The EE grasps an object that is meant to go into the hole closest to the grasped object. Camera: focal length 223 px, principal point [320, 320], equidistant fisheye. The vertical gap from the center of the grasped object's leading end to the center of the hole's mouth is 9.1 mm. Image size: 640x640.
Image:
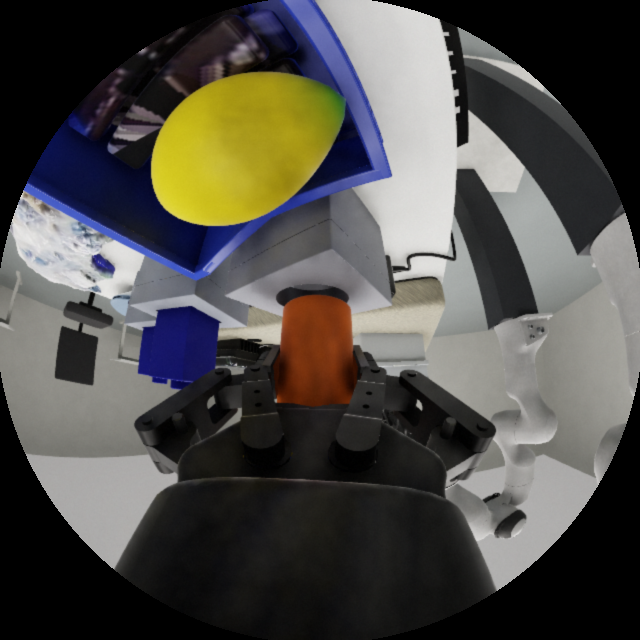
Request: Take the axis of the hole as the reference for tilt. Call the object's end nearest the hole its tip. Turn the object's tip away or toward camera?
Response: toward
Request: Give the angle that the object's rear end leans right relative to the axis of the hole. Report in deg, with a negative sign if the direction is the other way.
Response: -1
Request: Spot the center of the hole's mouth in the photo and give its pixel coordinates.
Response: [312, 300]
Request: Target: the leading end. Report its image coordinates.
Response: [317, 312]
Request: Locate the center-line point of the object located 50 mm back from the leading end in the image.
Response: [316, 382]
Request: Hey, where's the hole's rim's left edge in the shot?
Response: [276, 300]
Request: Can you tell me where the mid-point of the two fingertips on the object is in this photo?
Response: [316, 360]
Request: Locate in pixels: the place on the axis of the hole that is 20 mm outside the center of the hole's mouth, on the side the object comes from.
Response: [312, 326]
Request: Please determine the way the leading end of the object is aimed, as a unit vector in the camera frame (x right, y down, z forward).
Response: [0.01, -0.91, 0.42]
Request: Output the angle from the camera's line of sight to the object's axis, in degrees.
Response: 63 degrees
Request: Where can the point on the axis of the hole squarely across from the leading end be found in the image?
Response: [312, 312]
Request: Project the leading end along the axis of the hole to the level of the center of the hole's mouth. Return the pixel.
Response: [317, 300]
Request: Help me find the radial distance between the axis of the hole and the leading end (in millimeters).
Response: 3 mm
